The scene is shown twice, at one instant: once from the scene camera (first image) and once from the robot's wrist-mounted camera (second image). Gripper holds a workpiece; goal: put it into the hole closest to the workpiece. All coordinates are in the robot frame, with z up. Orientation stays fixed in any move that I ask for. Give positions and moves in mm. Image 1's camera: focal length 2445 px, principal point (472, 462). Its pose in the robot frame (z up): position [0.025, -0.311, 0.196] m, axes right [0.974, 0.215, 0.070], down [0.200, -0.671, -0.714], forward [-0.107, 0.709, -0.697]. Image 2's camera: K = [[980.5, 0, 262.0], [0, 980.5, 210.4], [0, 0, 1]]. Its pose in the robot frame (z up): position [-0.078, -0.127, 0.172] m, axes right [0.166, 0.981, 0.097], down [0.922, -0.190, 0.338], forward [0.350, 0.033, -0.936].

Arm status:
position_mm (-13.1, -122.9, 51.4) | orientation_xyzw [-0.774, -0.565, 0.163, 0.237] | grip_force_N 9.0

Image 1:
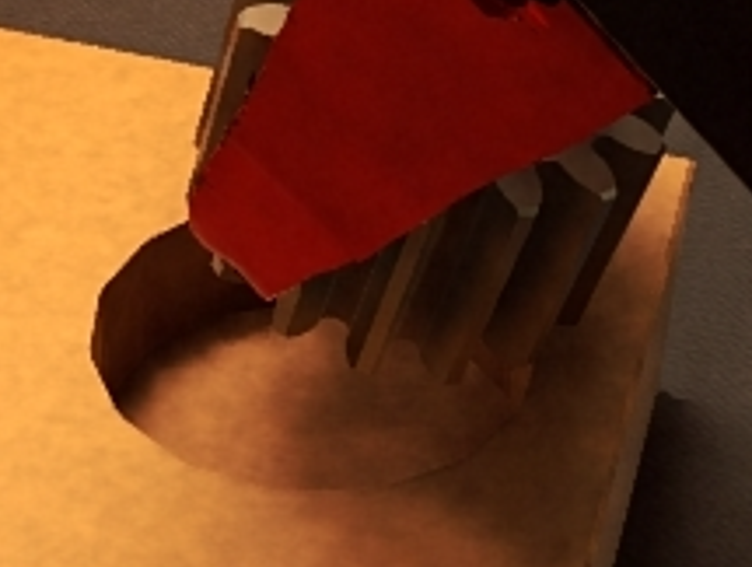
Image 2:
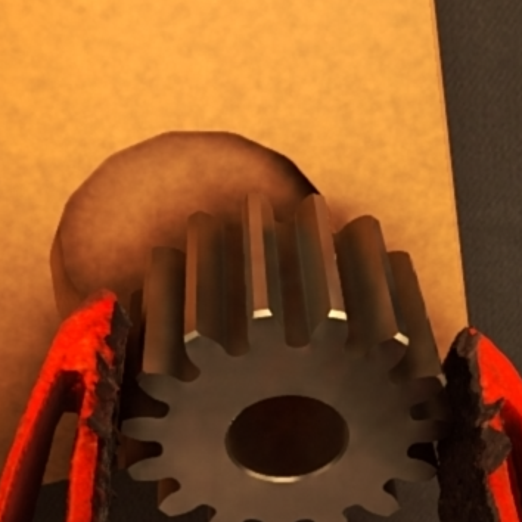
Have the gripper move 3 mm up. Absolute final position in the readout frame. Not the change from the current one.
(-13.1, -122.9, 54.4)

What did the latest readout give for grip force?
9.0 N
